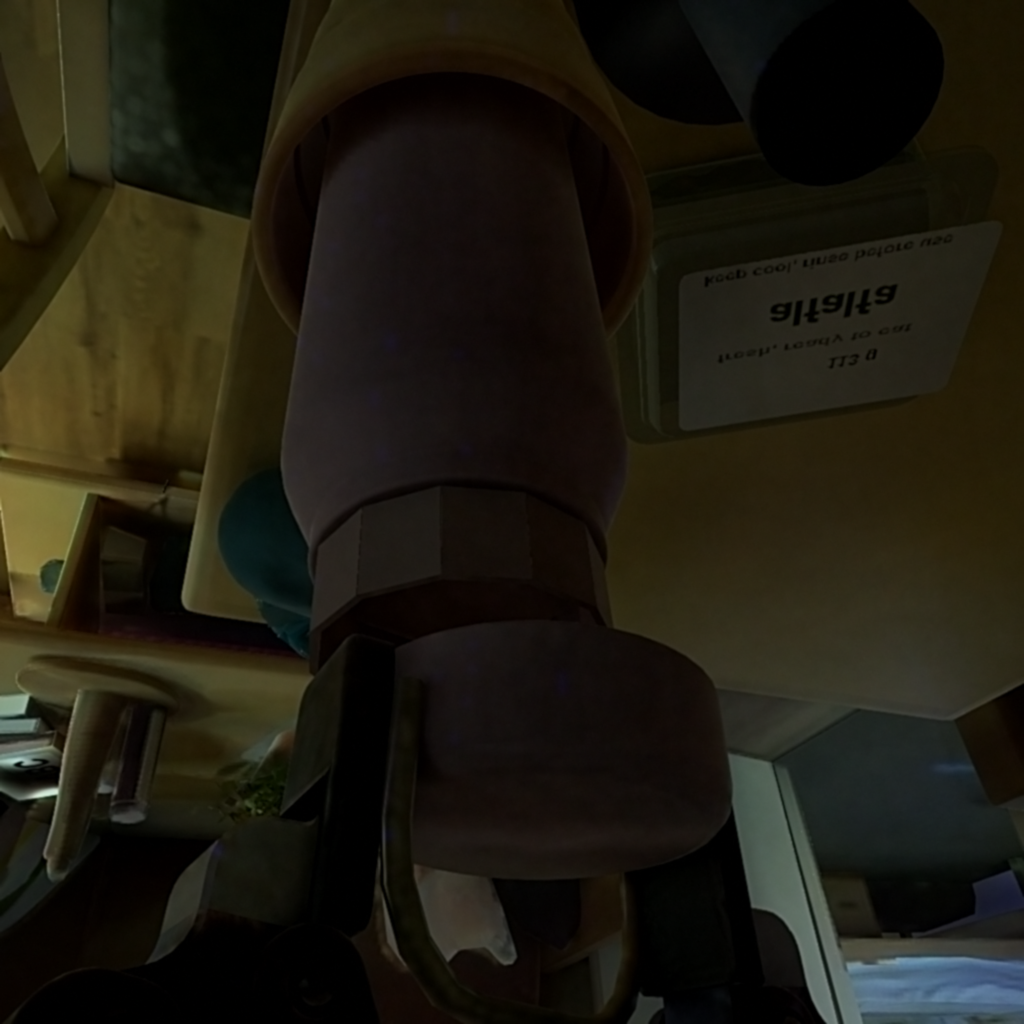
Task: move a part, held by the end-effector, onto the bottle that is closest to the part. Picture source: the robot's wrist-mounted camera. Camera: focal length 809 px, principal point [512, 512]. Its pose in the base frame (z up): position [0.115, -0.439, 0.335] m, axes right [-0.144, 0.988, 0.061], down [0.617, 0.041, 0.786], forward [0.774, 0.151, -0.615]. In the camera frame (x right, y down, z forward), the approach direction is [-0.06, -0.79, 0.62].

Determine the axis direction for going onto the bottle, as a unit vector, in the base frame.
[0.00, 0.00, -1.00]

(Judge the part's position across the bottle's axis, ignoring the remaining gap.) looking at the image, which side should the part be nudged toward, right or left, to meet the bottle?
left
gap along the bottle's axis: 10.6 mm

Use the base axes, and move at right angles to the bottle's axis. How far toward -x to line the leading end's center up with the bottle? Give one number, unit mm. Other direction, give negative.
-2.3
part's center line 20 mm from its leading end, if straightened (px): [544, 836]

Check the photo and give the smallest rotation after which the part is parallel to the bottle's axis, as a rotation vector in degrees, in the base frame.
[-4, 0, 0]
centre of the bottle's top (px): [462, 659]
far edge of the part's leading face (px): [532, 776]
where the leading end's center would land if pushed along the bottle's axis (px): [529, 653]

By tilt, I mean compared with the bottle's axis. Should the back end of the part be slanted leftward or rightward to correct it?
It should be slanted rightward.
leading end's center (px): [533, 710]
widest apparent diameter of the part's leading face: 366 px
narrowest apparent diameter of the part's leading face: 158 px

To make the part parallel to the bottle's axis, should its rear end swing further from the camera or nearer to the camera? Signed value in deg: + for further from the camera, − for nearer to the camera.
0
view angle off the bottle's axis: 62°
